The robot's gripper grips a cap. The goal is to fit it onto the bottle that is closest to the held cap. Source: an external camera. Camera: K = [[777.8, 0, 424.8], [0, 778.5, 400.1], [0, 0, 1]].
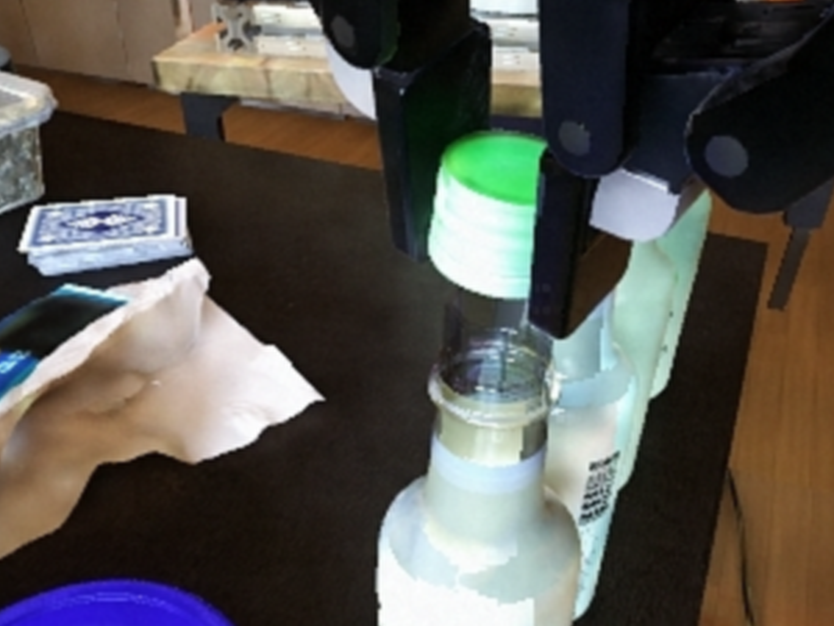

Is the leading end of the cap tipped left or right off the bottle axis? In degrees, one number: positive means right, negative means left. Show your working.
Leading end at (499,255)
10 mm back along its center line: (510,206)
If it were straight, that would be at (503,203)
The difference has a component of 6.6 px right
At about 5.89 px/mm, that's 6.6 / 5.89 = 1.1 mm
Its rear end leans asin(1.1 / 10) = 6° that way, so its leading end points left
=> -6

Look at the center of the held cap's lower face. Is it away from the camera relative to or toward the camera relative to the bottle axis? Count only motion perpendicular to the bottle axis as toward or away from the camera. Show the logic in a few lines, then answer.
Leading end at (499,255), bottle at (501,303)
Gap along the axis ≈ 7.4 mm
Pushed straight on, it lands at (496,292)
Its miss has a component of 10.9 px away from the camera
Scale that way ≈ 2.8 px/mm
Offset = 10.9 / 2.8 = 3.9 mm
=> away

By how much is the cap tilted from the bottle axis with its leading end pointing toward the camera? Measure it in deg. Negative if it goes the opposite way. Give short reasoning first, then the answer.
If it were straight, the cap would be seen about 63° from end-on
It's seen about 58° from end-on
Its rear end leans 63 - 58 = 5° toward the camera, so its leading end points away from the camera
=> -5
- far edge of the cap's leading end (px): (503,219)
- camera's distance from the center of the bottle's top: 14.2 cm
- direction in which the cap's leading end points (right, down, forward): [-0.12, 0.71, 0.69]
